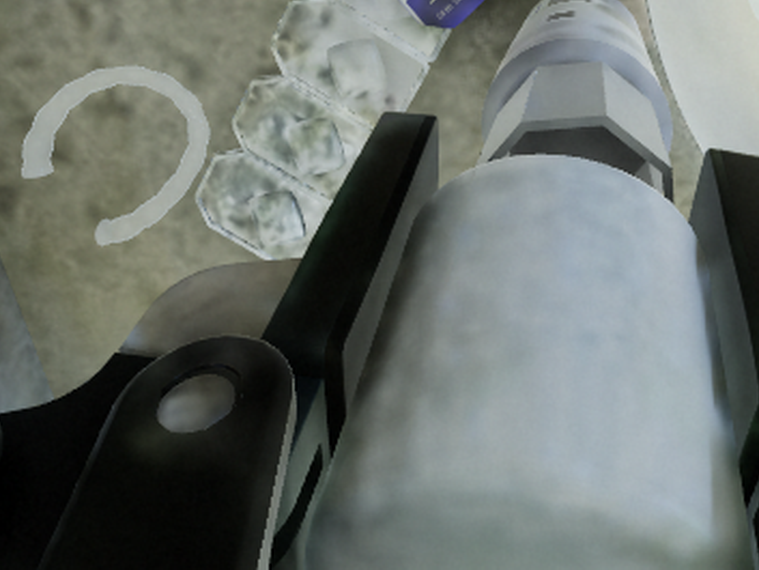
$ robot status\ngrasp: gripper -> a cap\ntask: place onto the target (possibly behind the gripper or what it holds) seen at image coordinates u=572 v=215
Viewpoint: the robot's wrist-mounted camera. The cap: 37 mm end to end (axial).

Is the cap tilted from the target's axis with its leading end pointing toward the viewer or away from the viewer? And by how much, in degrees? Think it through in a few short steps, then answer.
If it were straight, the cap would be seen about 29° from end-on
It's seen about 44° from end-on
Its tail end leans 44 - 29 = 15° away from the viewer, so its leading end points toward the viewer
Answer: Toward, 15°
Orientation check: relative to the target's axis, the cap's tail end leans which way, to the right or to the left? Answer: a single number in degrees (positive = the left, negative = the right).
1
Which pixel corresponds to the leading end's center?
(555, 265)
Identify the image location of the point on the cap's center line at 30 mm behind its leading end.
(526, 530)
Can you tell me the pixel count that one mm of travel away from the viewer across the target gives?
6.7
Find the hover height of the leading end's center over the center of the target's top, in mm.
13.4 mm
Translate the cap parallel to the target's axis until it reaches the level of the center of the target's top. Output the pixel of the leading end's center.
(560, 216)
